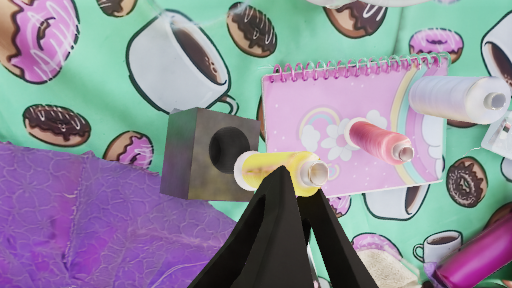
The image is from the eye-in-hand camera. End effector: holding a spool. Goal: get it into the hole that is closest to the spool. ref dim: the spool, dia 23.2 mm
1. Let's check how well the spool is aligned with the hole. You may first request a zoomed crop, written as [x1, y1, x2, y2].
[170, 20, 420, 270]
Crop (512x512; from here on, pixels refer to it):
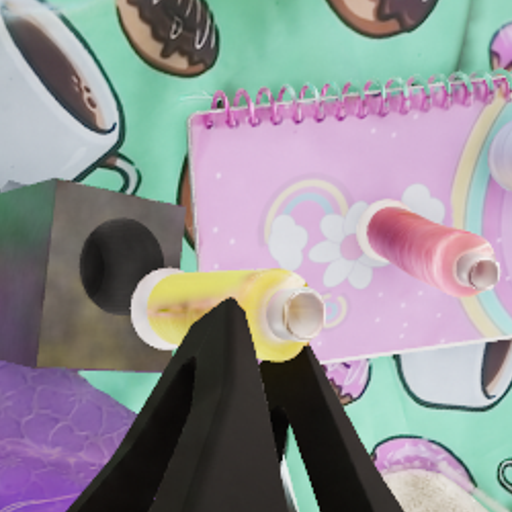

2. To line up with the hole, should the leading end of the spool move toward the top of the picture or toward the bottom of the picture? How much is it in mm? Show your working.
Leading end at [167, 308], hole at [123, 266]
Gap along the axis ≈ 3.5 mm
Pushed straight in, it lands at [160, 308]
Its miss has a component of 41.1 px toward the bottom of the picture
Scale that way ≈ 3.57 px/mm
Offset = 41.1 / 3.57 = 11.5 mm
Answer: Up, 11.5 mm

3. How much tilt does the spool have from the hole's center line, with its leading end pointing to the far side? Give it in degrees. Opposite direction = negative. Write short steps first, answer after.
If it were straight, the spool would be seen about 36° from end-on
It's seen about 25° from end-on
Its tail end leans 36 - 25 = 11° to the near side, so its leading end points to the far side
Answer: 11

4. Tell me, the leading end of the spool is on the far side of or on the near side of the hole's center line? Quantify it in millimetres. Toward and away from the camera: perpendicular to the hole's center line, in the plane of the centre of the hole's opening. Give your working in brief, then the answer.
Leading end at [167, 308], hole at [123, 266]
Gap along the axis ≈ 3.5 mm
Pushed straight in, it lands at [160, 308]
Its miss has a component of 37.6 px to the far side
Scale that way ≈ 2.98 px/mm
Offset = 37.6 / 2.98 = 12.6 mm
Answer: Far side, 12.6 mm

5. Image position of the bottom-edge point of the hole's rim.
[122, 316]

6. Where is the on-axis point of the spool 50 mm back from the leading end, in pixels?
[267, 314]

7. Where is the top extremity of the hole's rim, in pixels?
[124, 217]

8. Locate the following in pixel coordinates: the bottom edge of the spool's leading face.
[167, 350]

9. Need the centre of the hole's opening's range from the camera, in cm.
18.4 cm

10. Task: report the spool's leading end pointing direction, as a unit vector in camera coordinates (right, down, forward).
[-0.44, 0.05, 0.90]

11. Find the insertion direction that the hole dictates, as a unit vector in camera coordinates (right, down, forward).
[-0.59, 0.03, 0.81]

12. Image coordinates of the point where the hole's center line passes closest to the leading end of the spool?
[130, 266]

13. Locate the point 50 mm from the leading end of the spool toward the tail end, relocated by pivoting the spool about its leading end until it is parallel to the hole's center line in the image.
[299, 315]
